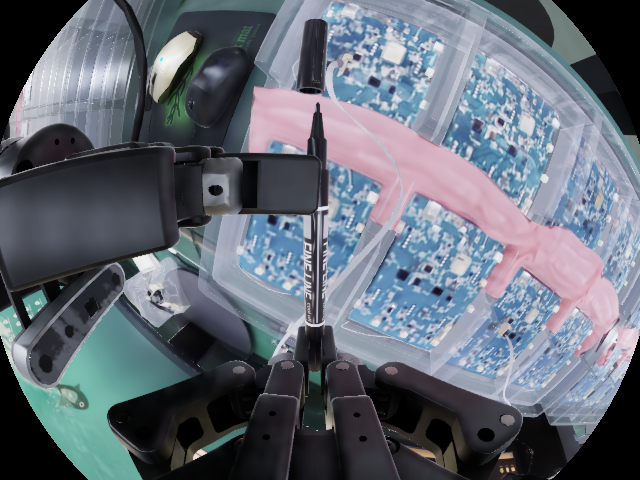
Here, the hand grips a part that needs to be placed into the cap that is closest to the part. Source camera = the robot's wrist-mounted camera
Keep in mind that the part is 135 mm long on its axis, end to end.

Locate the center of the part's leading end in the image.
[317, 102]
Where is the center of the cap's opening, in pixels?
[310, 90]
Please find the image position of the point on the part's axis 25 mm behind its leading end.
[316, 166]
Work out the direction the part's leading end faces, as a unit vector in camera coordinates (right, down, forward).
[0.02, -0.94, -0.34]
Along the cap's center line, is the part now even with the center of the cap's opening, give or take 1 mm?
no
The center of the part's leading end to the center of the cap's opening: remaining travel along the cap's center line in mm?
4 mm
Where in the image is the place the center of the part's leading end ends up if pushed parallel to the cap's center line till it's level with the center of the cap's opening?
[318, 91]
